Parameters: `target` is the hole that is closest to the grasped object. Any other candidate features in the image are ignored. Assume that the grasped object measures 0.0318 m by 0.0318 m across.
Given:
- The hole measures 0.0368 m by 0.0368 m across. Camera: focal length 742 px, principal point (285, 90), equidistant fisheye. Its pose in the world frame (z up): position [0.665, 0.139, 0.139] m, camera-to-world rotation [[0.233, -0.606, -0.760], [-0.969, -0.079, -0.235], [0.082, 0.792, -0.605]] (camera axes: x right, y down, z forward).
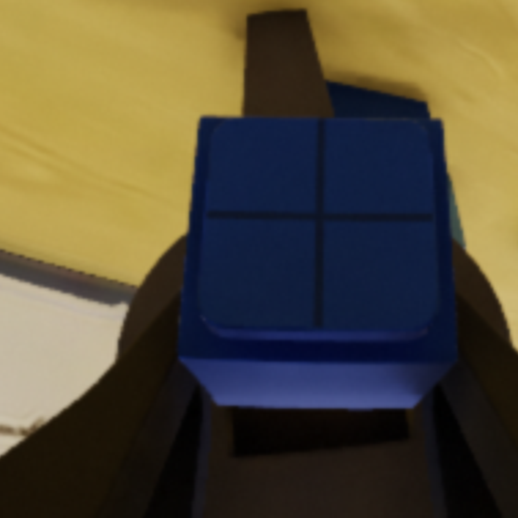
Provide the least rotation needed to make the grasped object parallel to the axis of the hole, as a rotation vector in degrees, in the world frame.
[-1, 5, 1]
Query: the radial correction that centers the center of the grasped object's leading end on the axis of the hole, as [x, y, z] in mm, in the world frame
[-0.4, 1.2, -0.2]
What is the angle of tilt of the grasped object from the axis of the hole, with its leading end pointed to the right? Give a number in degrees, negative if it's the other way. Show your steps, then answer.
Leading end at (317, 315)
30 mm back along its center line: (318, 255)
If it were straight, that would be at (313, 237)
The difference has a component of 4.6 px to the right
At about 7.7 px/mm, that's 4.6 / 7.7 = 0.6 mm
Its back end leans asin(0.6 / 30) = 1° that way, so its leading end points to the left
=> -1
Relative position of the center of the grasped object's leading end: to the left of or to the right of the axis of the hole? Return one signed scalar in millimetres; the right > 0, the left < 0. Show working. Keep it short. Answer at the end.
Leading end at (317, 315), hole at (313, 361)
Gap along the axis ≈ 28.2 mm
Pushed straight in, it lands at (319, 361)
Its miss has a component of 6.1 px to the right
Scale that way ≈ 4.99 px/mm
Offset = 6.1 / 4.99 = 1.2 mm
=> 1.2
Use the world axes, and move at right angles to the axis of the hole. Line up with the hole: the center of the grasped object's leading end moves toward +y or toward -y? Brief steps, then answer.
Move to the right ≈ -1.2 mm, along [0.29, -0.96, 0.04]
Move further from the camera ≈ 0.1 mm, along [0.01, -0.04, -1.00]
y: -1.2 × -0.96 + 0.1 × -0.04 = 1.1 mm
=> +y
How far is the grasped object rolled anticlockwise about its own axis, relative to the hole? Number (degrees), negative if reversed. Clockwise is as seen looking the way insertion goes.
-7
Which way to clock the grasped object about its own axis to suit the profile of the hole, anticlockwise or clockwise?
anticlockwise
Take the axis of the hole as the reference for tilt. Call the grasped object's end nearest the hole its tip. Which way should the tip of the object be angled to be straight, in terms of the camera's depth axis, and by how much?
Toward the camera, 5°
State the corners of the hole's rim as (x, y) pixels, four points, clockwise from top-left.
(218, 287), (391, 269), (417, 437), (227, 457)
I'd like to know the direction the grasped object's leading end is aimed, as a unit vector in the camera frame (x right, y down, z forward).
[0.03, 0.53, 0.85]
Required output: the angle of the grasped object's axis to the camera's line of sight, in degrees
15
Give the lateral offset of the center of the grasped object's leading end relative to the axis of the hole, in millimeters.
1.2
